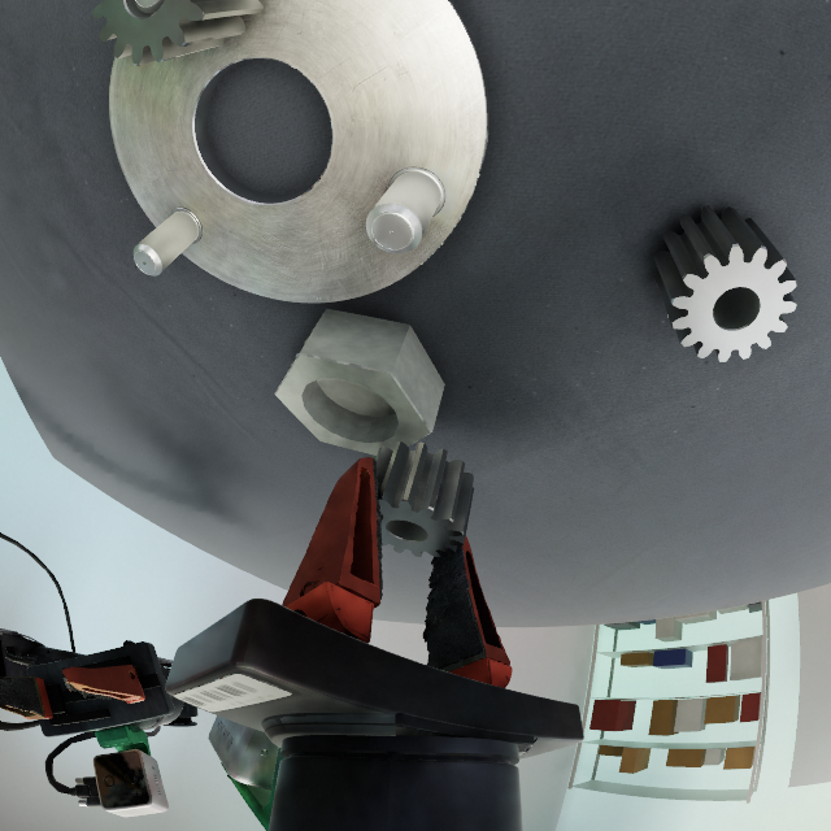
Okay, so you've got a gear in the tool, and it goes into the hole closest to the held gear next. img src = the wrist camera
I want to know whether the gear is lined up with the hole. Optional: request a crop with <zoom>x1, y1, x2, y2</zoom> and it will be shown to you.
<zoom>240, 210, 660, 630</zoom>
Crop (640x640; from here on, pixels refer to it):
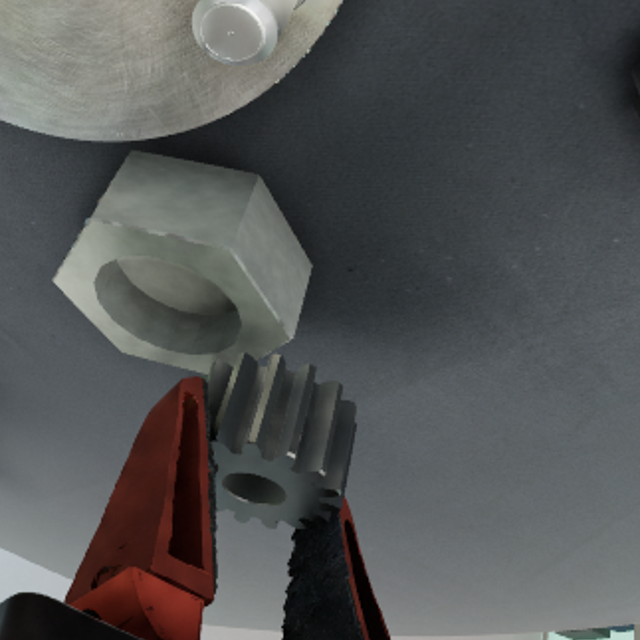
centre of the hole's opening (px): (166, 309)
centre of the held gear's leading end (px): (277, 405)
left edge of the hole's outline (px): (93, 284)
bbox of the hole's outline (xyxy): [94, 256, 241, 354]
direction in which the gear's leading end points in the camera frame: [0.23, -0.70, 0.67]
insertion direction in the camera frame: [0.24, -0.78, 0.58]
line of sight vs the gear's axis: 55 degrees
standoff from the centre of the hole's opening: 0.018 m
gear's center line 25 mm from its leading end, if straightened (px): (253, 493)
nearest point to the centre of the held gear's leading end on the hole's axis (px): (143, 364)
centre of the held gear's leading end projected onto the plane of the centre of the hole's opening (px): (292, 348)
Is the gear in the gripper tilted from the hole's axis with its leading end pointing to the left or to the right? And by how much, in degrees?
right, 1 degree
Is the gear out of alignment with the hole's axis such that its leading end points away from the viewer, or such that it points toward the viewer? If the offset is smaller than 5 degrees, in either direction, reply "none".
away
